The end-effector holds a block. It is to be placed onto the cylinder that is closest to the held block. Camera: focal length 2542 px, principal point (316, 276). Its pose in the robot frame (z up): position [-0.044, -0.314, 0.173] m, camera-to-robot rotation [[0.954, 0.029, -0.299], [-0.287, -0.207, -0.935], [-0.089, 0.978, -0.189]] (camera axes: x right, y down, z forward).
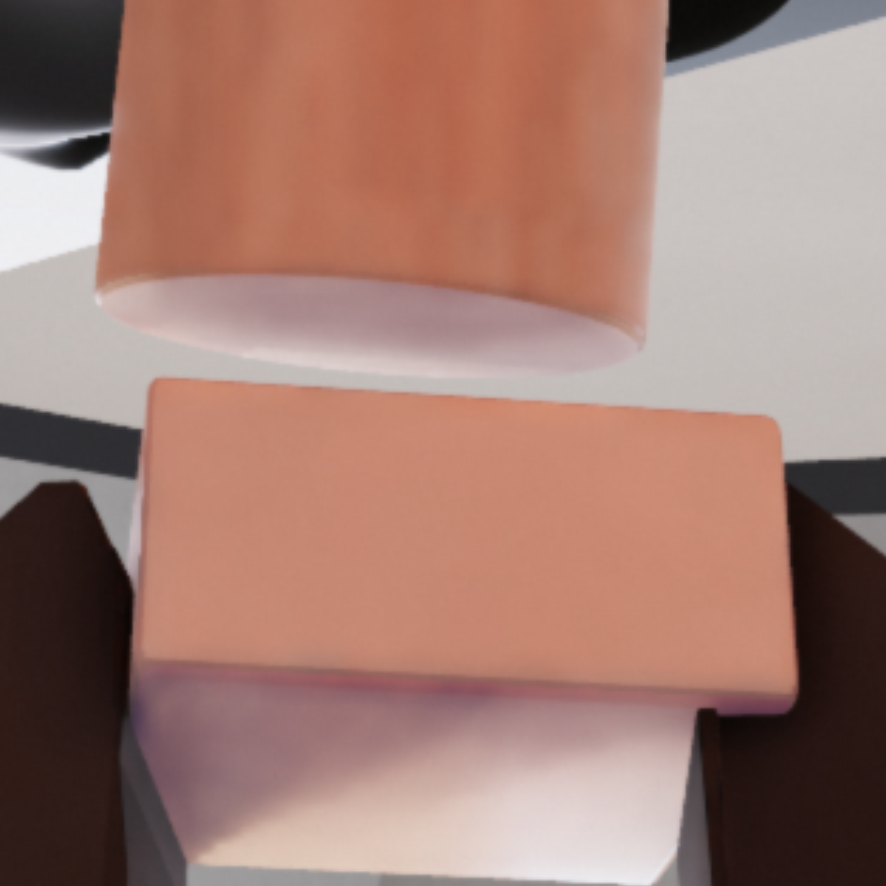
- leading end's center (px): (423, 517)
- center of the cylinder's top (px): (368, 332)
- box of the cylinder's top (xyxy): [92, 274, 644, 380]
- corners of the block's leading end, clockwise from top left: (147, 364), (782, 405), (645, 639), (121, 610)
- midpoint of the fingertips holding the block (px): (417, 580)
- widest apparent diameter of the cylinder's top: 555 px
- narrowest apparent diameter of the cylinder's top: 94 px
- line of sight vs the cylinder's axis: 80°
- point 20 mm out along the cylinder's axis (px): (335, 717)
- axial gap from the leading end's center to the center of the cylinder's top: 9.5 mm
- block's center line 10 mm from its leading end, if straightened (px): (407, 713)
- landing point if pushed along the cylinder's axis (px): (437, 336)
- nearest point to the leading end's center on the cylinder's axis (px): (352, 512)
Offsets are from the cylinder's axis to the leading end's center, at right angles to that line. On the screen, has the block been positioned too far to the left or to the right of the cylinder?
It has been positioned too far to the right.
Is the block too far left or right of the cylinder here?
right
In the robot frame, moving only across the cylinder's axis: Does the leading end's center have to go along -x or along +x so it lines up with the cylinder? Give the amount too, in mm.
3.6 mm -x
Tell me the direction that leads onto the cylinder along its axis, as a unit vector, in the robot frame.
[0.00, 0.00, -1.00]
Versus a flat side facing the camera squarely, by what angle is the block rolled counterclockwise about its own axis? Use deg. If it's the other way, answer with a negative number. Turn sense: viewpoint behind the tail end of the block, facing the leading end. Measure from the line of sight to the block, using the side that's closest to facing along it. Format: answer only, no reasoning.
-8
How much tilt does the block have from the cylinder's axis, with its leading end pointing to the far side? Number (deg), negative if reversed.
19
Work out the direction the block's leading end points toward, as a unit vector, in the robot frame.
[-0.16, -0.29, -0.94]
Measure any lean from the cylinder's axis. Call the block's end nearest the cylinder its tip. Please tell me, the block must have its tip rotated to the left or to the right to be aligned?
To the right.
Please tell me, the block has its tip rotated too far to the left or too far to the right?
Too far to the left.
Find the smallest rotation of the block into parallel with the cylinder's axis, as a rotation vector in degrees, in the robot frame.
[17, -9, 0]
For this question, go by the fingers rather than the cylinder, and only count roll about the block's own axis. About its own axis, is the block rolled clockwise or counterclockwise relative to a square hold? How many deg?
11° clockwise
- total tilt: 20°
